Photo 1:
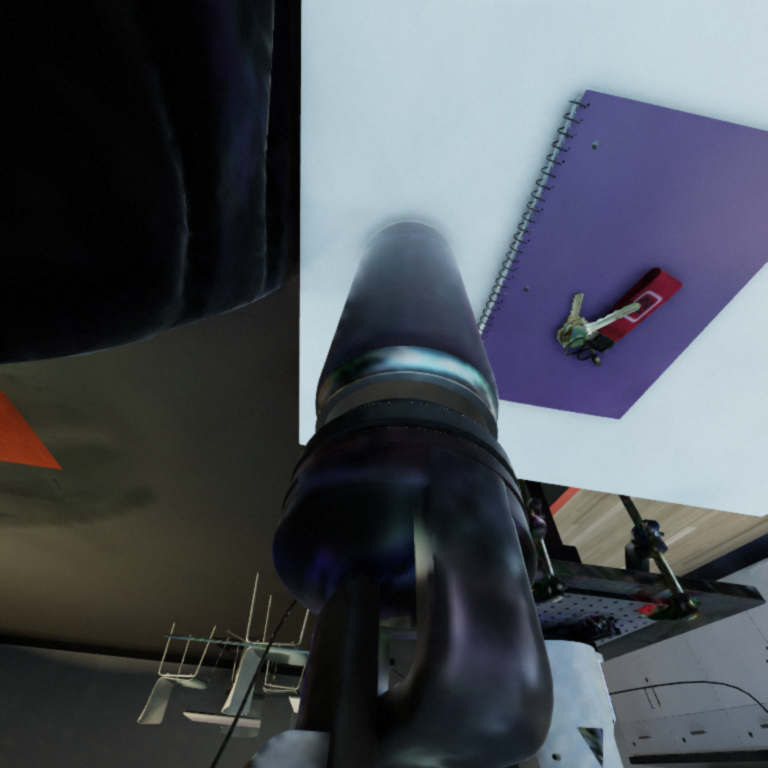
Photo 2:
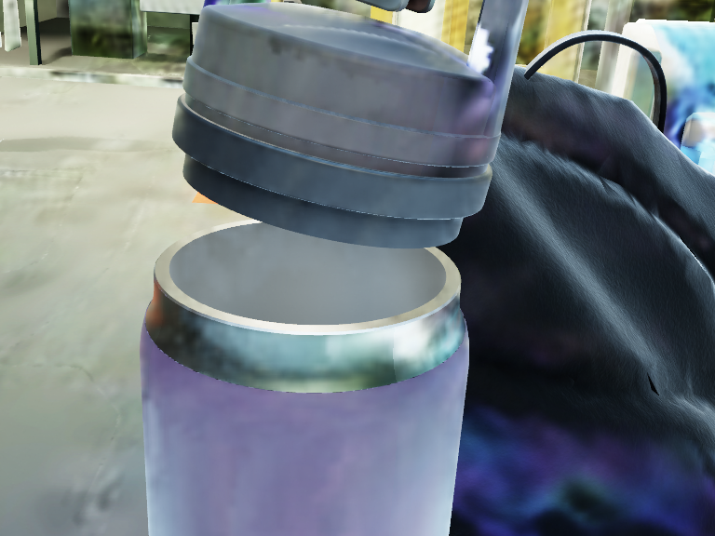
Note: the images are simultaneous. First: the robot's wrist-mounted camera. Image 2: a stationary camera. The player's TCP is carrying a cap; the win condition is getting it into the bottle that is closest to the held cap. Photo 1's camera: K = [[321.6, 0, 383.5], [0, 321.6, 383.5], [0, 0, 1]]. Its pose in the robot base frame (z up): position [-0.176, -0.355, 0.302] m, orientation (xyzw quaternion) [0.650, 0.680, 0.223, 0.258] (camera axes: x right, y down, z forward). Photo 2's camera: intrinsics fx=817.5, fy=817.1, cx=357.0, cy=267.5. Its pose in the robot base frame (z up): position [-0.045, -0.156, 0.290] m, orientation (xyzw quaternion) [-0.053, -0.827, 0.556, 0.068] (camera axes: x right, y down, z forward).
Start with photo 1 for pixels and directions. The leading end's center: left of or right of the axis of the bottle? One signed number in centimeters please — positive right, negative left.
-0.04
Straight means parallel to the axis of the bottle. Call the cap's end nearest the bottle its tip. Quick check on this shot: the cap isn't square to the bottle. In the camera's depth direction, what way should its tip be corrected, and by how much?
Toward the camera, 10°
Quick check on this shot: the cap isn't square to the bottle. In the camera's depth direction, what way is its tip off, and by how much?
Away from the camera, 10°
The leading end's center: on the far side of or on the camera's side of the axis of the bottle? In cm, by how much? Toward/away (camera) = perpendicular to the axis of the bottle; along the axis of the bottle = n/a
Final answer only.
Camera's side, 0.30 cm
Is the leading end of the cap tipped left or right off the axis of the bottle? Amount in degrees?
0 deg
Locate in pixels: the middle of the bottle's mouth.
(404, 443)
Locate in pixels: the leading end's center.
(403, 475)
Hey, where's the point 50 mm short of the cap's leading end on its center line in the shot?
(399, 625)
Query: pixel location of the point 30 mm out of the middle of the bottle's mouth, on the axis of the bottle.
(403, 508)
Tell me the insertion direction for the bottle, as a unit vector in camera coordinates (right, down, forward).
[0.06, -0.64, 0.77]
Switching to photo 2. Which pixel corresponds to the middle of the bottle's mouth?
(309, 265)
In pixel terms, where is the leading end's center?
(323, 196)
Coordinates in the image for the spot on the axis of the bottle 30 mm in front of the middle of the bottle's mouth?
(313, 150)
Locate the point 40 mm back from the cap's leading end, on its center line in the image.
(360, 33)
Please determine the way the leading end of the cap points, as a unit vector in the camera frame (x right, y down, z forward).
[-0.23, 0.92, 0.32]
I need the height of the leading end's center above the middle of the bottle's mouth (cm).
1.82 cm
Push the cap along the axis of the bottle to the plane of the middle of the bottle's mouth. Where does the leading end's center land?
(320, 264)
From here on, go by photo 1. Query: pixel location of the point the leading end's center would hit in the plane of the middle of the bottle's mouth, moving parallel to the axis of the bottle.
(403, 438)
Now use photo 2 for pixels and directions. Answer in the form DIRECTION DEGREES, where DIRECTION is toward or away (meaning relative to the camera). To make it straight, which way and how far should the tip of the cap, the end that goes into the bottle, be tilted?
away 2
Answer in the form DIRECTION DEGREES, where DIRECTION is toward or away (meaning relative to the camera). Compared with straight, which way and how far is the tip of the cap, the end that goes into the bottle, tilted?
toward 2
